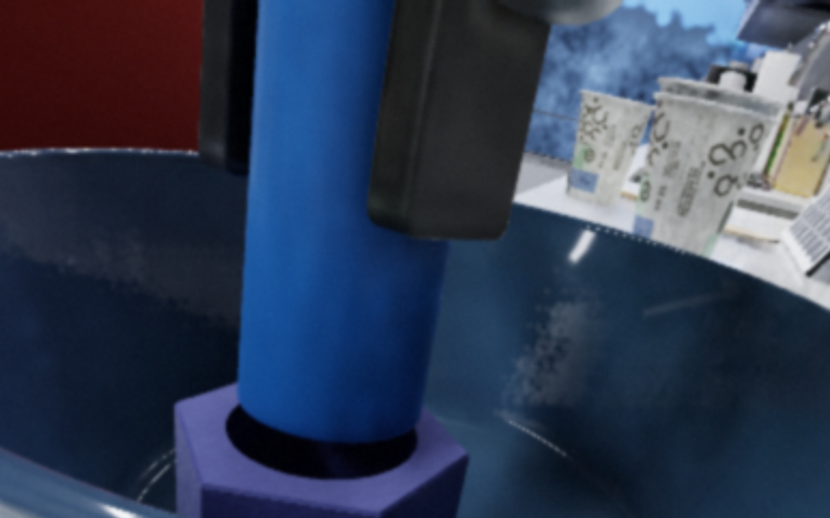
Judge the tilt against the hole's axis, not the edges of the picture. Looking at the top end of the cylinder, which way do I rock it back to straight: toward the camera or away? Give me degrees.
Toward the camera, 3°
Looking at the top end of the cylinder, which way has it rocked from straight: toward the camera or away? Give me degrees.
Away from the camera, 3°
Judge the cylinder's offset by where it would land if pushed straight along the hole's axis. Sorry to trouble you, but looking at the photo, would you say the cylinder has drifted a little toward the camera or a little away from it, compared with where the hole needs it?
away
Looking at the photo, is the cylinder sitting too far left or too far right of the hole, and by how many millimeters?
Too far right, 1 mm
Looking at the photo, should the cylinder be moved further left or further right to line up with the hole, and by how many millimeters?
Further left, 1 mm
